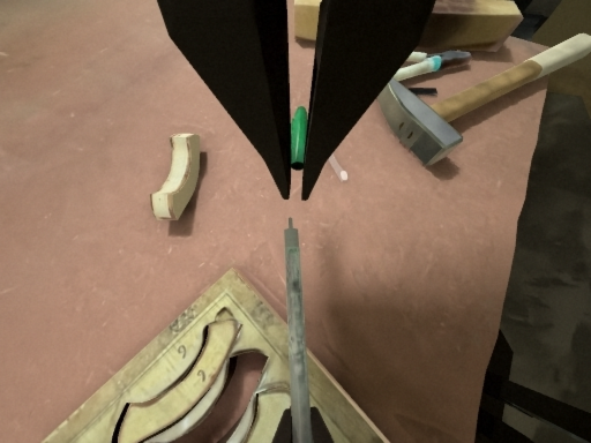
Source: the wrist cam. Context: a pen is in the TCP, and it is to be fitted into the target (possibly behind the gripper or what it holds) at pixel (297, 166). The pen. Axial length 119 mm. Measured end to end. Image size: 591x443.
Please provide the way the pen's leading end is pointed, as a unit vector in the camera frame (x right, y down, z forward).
[-0.06, -0.94, 0.34]
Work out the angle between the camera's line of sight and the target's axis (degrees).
53
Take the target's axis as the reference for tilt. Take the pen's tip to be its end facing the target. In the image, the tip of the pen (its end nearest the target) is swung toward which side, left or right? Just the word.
left
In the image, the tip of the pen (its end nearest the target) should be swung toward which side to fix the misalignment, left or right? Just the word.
right
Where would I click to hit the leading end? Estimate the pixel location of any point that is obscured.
(290, 217)
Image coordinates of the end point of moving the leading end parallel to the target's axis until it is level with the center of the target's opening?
(294, 164)
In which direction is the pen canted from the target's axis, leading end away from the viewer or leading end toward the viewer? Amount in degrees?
0°
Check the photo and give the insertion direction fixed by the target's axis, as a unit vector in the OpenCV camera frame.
[0.06, -0.93, 0.35]
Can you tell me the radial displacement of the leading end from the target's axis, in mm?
3
